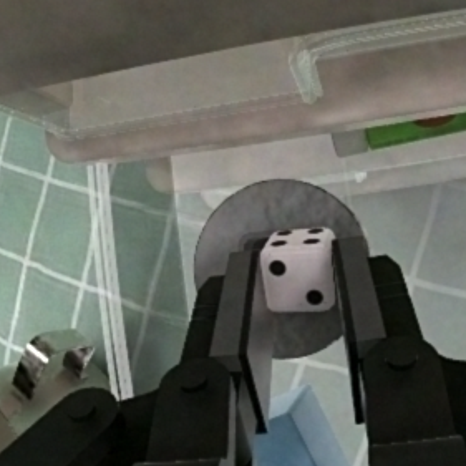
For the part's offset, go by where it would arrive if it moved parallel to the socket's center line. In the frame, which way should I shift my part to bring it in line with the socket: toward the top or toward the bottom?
bottom
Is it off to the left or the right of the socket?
right
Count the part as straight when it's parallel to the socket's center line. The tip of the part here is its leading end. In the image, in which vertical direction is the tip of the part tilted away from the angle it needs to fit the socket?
Up
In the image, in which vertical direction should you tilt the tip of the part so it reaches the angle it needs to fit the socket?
Down
